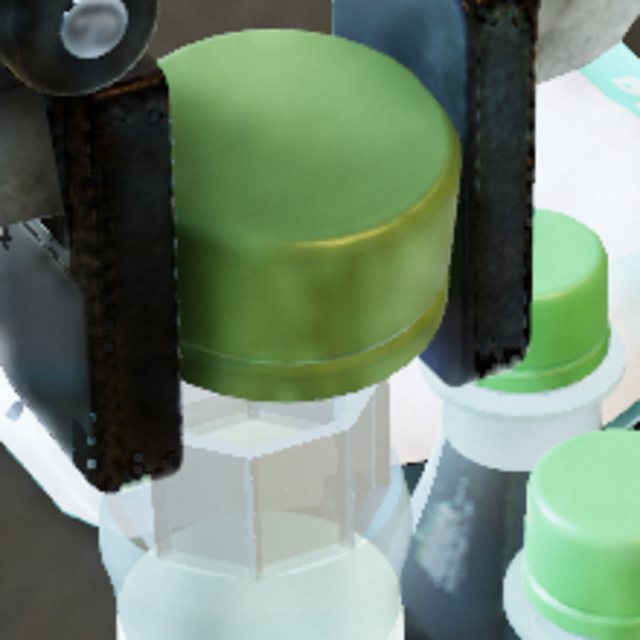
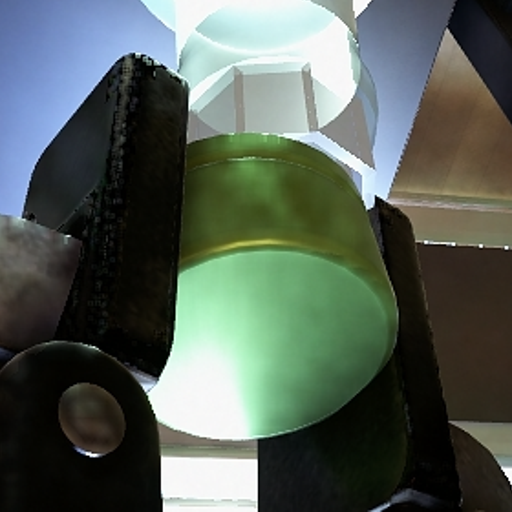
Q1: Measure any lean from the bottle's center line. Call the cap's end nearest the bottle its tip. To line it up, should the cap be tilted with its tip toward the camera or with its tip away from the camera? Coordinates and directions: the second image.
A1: Tilt it 7° with its tip toward the camera.

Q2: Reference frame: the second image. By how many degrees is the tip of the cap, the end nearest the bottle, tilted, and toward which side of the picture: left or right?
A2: 5° to the left

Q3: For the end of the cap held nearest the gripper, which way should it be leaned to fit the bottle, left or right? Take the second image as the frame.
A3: left

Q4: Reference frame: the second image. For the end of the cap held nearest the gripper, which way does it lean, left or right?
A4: right

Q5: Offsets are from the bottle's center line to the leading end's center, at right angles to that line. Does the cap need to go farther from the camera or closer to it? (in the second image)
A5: Farther from the camera, by 0.7 mm.

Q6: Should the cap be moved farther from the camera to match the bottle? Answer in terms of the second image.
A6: Yes

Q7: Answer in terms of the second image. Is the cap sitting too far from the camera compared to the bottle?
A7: No

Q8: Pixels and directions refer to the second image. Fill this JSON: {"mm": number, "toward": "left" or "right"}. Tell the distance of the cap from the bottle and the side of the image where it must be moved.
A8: {"mm": 4.7, "toward": "right"}
